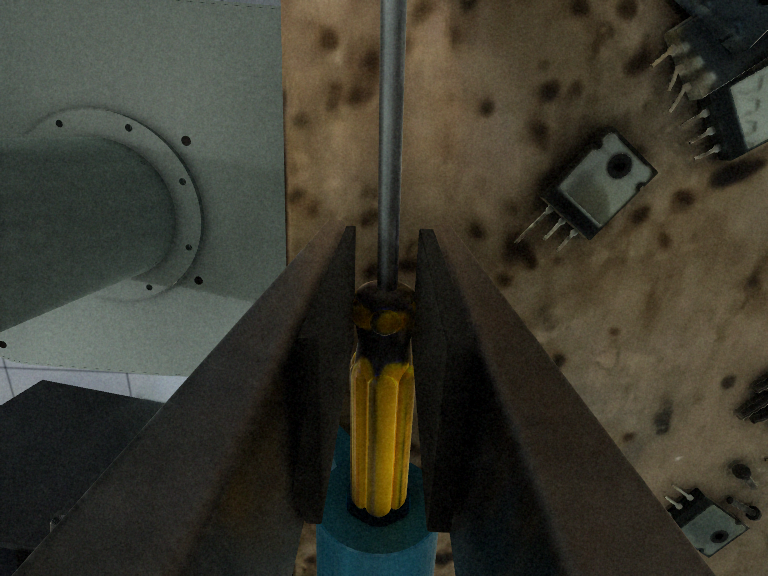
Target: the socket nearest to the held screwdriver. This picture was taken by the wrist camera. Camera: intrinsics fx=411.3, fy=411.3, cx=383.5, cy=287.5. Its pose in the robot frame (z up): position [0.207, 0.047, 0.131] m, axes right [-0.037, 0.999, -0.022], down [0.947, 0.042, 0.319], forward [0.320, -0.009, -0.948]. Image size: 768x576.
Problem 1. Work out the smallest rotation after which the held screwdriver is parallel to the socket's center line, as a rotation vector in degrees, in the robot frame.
[0, -7, -1]
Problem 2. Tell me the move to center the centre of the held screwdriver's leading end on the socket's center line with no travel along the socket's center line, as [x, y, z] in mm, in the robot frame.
[0.0, 0.0, 0.1]
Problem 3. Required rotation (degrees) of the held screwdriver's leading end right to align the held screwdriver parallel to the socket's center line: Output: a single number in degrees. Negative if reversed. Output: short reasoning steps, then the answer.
Leading end at (378, 494)
50 mm back along its center line: (382, 355)
If it were straight, that would be at (385, 343)
The difference has a component of 1.8 px left
At about 3.95 px/mm, that's 1.8 / 3.95 = 0.5 mm
Its rear end leans asin(0.5 / 50) = 1° that way, so its leading end points right
Answer: -1
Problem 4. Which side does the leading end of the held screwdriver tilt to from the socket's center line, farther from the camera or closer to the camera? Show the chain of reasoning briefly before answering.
Leading end at (378, 494)
50 mm back along its center line: (382, 355)
If it were straight, that would be at (385, 343)
The difference has a component of 10.8 px closer to the camera
At about 1.82 px/mm, that's 10.8 / 1.82 = 5.9 mm
Its rear end leans asin(5.9 / 50) = 7° that way, so its leading end points farther from the camera
Answer: Farther
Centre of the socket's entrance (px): (378, 497)
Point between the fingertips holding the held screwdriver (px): (386, 285)
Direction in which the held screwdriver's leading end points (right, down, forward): [-0.03, 0.90, 0.43]
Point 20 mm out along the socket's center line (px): (380, 441)
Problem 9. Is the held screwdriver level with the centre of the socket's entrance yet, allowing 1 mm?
Yes
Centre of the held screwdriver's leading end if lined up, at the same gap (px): (378, 494)
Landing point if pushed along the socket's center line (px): (378, 496)
